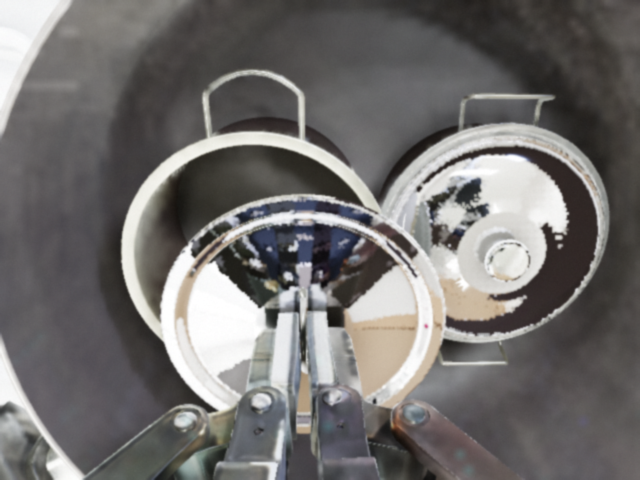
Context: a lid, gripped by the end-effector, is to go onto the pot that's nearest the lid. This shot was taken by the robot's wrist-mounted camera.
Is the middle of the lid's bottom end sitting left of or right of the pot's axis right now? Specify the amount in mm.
Right, 18.8 mm
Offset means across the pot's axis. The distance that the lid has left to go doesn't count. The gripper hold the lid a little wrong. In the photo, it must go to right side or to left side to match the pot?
Left side
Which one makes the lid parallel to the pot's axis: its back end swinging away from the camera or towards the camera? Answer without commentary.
Towards
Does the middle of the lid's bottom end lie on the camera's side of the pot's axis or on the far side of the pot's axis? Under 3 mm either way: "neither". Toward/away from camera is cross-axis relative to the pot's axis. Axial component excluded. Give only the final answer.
Far side
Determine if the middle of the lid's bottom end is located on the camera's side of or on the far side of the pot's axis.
Far side
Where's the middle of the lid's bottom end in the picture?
(303, 325)
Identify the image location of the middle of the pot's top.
(257, 267)
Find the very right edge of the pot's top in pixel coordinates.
(390, 280)
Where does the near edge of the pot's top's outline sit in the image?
(268, 131)
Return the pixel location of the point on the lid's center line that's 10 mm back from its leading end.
(303, 342)
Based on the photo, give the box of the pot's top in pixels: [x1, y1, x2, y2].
[121, 131, 391, 378]
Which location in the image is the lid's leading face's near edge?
(321, 194)
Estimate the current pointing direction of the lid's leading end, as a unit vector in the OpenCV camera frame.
[-0.02, -0.44, 0.90]
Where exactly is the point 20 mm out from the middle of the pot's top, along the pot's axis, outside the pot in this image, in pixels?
(252, 292)
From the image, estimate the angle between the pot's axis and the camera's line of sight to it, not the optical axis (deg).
25 degrees
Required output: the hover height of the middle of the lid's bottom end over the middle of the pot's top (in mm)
11.4 mm
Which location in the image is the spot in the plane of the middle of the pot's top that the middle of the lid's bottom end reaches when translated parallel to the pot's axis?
(304, 309)
